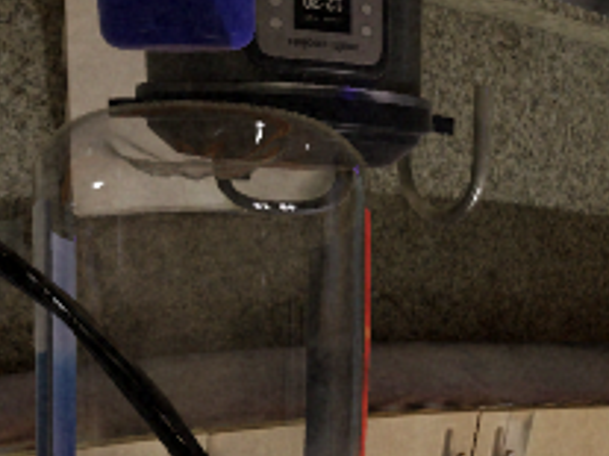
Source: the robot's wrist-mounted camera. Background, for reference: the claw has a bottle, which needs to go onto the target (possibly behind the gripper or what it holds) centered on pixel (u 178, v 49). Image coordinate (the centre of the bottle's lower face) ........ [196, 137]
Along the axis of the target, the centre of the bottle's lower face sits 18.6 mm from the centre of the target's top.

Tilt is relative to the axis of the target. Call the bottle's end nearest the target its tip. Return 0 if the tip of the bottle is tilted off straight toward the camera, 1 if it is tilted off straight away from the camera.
1
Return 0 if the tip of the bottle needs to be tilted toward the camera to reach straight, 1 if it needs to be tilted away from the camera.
0
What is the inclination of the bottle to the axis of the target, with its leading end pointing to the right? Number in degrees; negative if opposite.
0
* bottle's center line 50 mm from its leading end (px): [198, 382]
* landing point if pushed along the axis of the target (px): [194, 47]
